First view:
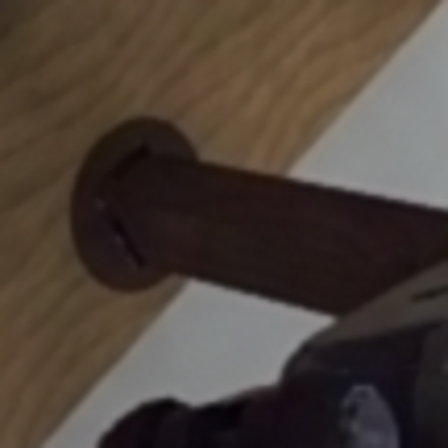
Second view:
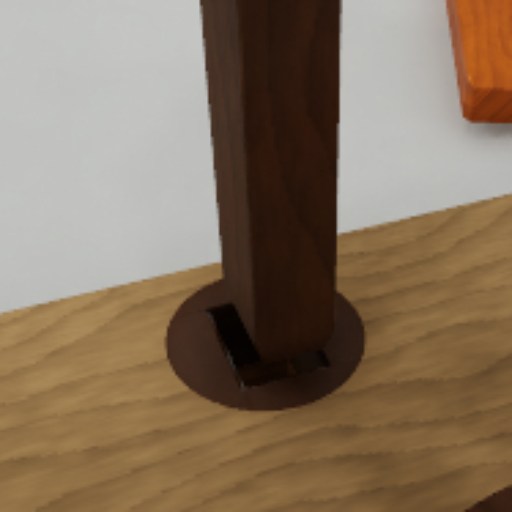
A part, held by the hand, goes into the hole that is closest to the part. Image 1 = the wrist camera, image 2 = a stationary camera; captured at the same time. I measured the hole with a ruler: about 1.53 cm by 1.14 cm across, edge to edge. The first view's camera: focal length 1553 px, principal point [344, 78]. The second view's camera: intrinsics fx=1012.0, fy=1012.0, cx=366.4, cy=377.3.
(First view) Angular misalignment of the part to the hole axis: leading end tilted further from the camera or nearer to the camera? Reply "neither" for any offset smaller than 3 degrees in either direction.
neither
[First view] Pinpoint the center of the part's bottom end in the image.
[140, 207]
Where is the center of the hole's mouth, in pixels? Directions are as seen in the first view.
[140, 204]
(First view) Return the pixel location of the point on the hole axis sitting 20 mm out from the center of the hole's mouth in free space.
[228, 222]
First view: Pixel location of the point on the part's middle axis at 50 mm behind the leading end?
[386, 264]
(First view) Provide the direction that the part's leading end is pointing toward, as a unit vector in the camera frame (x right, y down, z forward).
[-0.75, -0.10, 0.65]
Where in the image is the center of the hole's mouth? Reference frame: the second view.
[265, 336]
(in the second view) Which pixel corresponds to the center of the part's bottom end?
[278, 328]
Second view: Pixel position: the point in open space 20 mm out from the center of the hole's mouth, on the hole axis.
[261, 223]
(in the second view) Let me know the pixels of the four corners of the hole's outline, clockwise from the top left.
[208, 310], [287, 291], [325, 364], [242, 386]
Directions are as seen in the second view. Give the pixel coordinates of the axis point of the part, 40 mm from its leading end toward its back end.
[269, 61]
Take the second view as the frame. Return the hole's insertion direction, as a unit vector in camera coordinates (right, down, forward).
[-0.04, 0.68, 0.73]
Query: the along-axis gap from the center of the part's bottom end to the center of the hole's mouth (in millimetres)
2.3 mm
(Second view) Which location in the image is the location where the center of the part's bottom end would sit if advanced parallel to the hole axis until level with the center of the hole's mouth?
[279, 339]
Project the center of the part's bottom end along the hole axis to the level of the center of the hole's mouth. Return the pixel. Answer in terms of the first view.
[130, 205]
